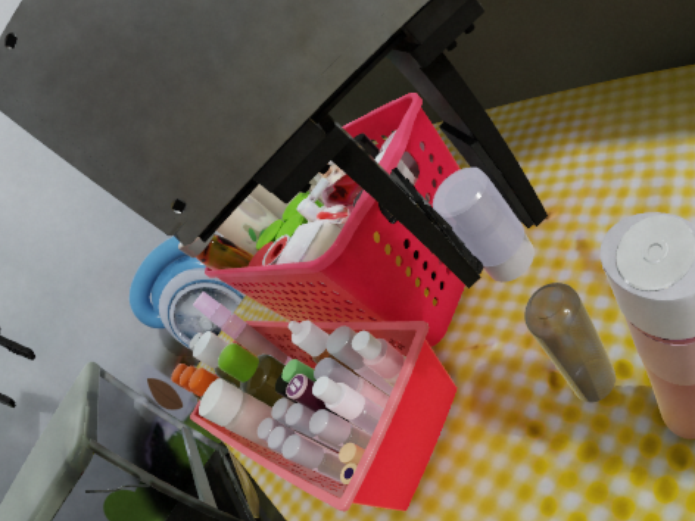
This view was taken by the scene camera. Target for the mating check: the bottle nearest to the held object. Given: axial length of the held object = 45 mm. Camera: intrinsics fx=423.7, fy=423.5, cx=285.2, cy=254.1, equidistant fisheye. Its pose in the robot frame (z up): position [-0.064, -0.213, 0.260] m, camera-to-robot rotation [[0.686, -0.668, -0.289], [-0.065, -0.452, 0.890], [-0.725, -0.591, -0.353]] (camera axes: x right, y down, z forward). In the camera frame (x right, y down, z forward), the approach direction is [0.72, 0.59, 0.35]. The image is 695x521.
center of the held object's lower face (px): (510, 258)
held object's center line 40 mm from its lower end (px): (464, 198)
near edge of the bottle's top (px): (554, 313)
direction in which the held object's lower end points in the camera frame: [0.72, 0.57, 0.39]
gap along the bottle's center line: 34 mm
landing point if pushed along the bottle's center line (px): (539, 301)
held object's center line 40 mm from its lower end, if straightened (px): (462, 196)
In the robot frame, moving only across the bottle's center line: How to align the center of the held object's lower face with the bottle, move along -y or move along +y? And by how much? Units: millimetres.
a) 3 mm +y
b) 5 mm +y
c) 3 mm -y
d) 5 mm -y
c
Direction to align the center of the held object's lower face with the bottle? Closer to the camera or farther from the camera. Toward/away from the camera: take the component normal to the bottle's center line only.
closer
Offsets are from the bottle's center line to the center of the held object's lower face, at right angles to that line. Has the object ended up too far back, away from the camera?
Yes
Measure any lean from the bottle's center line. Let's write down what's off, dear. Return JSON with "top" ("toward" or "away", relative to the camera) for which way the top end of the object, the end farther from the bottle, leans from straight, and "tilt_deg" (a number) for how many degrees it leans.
{"top": "toward", "tilt_deg": 2}
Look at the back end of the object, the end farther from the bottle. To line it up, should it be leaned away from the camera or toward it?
Away
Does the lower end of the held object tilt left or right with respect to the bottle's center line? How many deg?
0 deg
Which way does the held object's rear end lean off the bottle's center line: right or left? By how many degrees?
0 deg
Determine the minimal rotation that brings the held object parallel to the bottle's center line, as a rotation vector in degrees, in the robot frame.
[-2, 0, 0]
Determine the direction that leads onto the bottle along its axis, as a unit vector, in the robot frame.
[0.00, 0.00, -1.00]
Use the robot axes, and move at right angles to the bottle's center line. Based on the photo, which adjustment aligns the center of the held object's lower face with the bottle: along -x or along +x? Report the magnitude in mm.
+x, 2 mm
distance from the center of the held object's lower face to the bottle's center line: 4 mm
